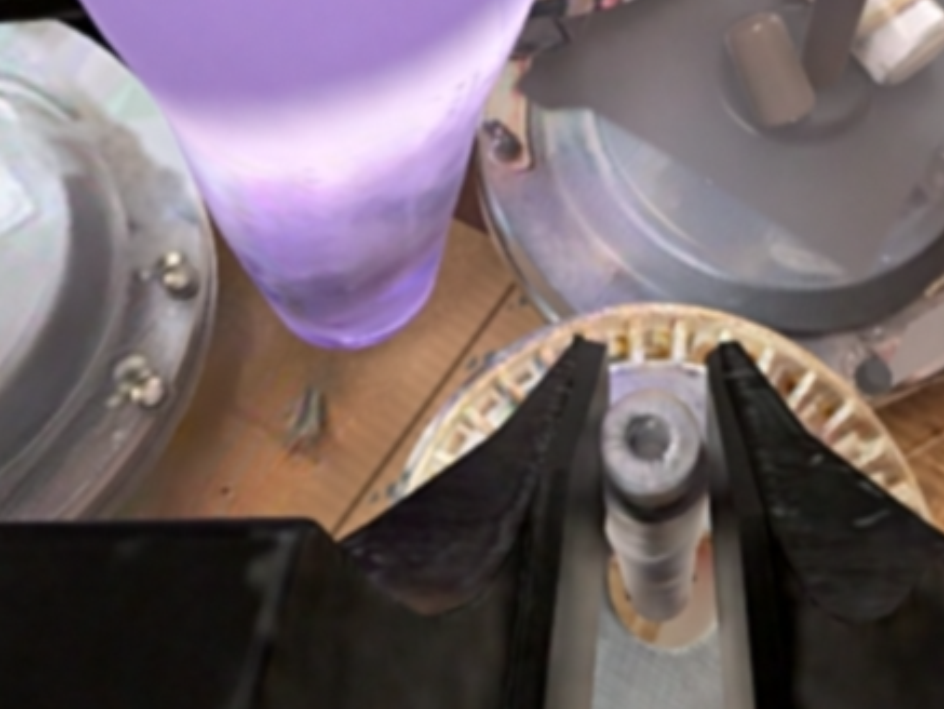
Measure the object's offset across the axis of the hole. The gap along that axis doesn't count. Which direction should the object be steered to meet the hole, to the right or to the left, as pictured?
It should be steered to the right.

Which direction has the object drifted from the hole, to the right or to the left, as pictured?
It has drifted to the left.

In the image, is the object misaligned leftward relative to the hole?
Yes

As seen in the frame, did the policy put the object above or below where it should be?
Below

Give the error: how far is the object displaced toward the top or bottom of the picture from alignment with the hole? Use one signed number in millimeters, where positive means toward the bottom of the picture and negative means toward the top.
+1.9 mm

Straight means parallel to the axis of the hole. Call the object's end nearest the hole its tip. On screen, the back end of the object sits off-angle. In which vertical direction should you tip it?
Down

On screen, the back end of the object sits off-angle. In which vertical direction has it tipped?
Up

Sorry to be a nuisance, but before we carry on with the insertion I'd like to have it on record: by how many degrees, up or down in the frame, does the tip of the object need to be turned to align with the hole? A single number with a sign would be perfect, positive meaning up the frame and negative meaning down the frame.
+3°

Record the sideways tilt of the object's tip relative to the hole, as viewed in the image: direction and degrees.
Right, 10°

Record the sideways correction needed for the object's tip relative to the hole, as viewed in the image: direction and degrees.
Left, 10°
